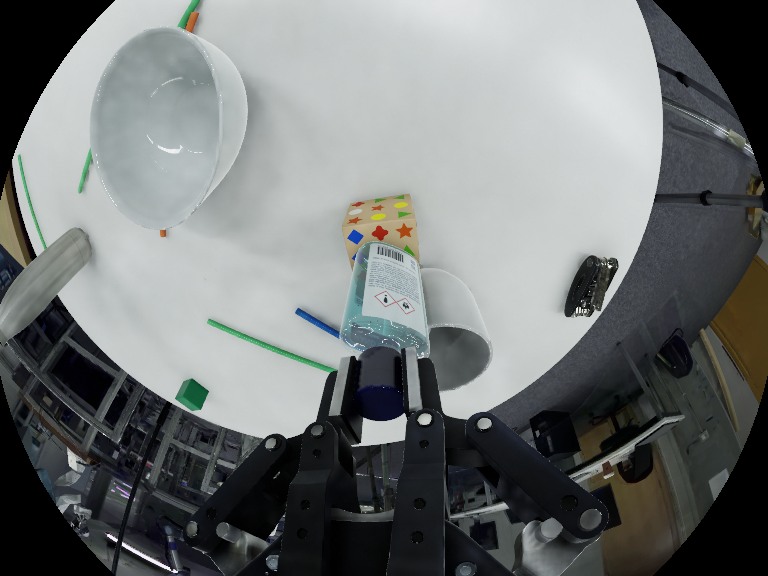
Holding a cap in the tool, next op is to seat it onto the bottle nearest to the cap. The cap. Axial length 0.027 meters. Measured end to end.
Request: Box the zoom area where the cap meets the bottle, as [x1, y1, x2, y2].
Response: [310, 330, 420, 440]
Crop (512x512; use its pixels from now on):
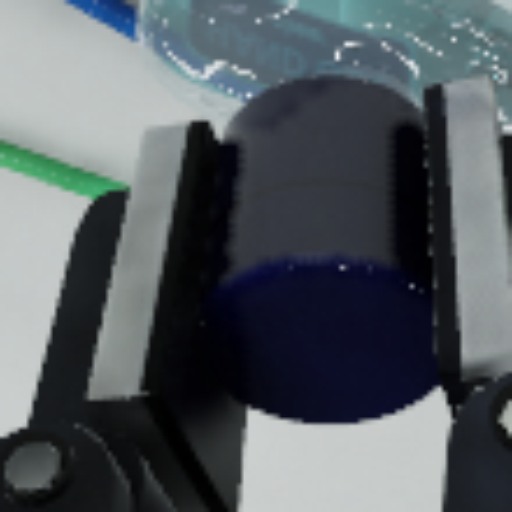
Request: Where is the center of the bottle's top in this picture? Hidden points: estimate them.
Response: (352, 111)
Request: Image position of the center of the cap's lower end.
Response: (330, 160)
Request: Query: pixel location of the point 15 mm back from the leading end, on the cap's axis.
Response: (328, 262)
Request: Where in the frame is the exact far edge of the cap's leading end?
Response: (329, 237)
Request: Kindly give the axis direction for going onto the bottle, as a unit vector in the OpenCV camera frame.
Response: [0.03, -0.60, 0.80]
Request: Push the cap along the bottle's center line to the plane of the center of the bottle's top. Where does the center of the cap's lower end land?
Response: (332, 113)
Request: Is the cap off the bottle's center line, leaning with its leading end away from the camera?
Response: Yes
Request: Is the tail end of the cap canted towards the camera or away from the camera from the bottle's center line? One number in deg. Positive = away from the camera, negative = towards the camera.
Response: -11
